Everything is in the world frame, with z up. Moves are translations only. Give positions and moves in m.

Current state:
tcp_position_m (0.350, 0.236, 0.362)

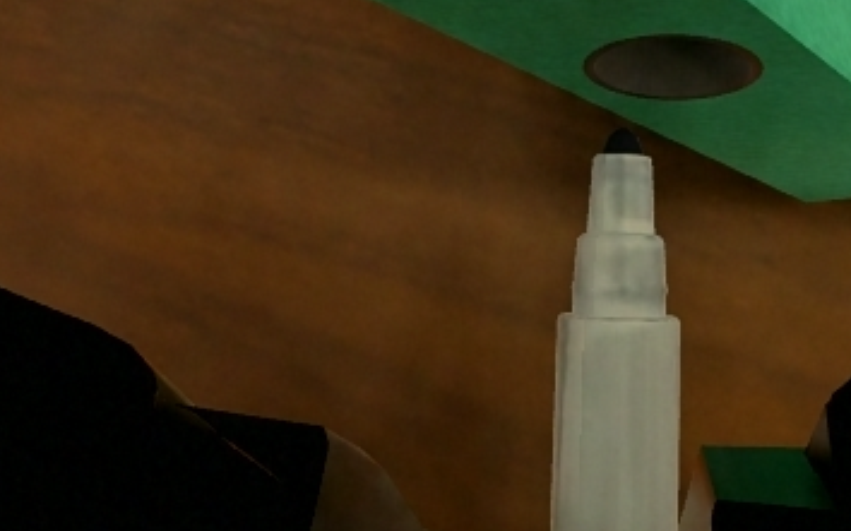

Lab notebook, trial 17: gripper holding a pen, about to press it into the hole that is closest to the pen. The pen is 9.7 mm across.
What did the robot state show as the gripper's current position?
(0.350, 0.236, 0.362)
